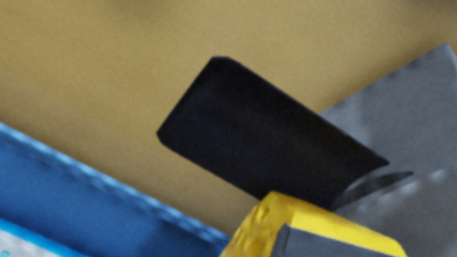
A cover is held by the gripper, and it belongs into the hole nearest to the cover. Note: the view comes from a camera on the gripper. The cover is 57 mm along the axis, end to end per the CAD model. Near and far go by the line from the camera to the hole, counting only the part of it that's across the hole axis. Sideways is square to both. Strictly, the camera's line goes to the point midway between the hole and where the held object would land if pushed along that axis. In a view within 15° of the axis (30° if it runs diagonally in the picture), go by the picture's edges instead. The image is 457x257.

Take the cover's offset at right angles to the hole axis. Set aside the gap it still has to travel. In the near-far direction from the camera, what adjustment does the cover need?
Move it farther from the camera.
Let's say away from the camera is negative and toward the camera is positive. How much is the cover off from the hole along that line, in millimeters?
+5 mm
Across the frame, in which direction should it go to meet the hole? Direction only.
right
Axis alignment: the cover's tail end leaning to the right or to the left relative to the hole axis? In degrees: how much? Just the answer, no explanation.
17° left
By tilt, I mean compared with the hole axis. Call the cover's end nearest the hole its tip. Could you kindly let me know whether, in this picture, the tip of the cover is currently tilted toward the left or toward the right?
The tip is tilted toward the right.
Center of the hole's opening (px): (362, 190)
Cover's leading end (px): (348, 191)
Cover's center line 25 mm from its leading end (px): (281, 151)
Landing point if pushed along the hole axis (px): (359, 203)
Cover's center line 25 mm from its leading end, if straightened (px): (299, 133)
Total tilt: 17°
